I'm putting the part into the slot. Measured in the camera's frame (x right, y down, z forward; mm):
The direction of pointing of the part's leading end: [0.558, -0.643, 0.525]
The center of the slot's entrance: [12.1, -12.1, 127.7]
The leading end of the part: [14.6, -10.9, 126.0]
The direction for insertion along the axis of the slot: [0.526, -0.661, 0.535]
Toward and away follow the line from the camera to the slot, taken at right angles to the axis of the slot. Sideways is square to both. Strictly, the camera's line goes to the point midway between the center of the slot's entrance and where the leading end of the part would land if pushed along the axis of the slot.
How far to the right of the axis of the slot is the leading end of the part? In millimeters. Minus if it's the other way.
2.8

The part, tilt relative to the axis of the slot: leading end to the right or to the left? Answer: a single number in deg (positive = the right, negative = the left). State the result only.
2.1

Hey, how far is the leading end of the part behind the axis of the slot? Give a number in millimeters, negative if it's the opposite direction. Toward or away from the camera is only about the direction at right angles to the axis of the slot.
-1.8
